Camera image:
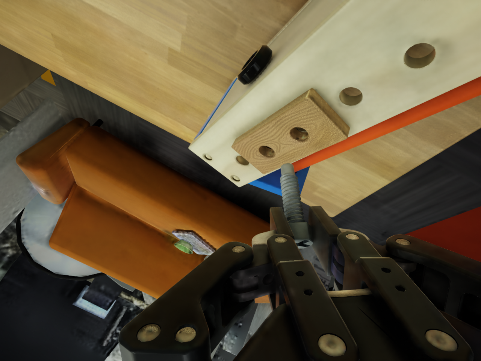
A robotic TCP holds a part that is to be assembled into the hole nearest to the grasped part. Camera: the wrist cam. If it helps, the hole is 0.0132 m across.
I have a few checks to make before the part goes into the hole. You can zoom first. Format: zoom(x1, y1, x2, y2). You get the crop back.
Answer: zoom(230, 90, 360, 220)
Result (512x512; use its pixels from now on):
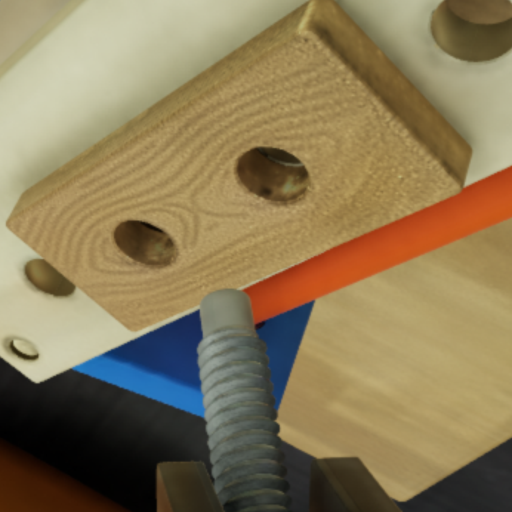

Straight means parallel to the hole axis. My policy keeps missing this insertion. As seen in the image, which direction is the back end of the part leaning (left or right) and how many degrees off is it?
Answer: Right, 24.7 degrees

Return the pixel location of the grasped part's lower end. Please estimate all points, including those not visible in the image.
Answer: [224, 301]

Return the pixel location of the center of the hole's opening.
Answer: [272, 176]

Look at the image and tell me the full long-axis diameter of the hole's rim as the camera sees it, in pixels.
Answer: 74

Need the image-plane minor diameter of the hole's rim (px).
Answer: 52

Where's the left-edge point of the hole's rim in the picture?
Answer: [237, 163]

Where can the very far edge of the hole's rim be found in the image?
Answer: [262, 200]

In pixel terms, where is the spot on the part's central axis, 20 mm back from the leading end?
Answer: [239, 408]

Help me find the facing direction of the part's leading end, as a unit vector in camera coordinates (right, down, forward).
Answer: [-0.04, -0.86, 0.50]

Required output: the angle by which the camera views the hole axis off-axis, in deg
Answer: 46.0

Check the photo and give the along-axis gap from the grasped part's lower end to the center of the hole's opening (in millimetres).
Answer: 29.6

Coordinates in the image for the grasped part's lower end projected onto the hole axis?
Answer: [223, 299]

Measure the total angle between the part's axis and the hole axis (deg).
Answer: 24.8
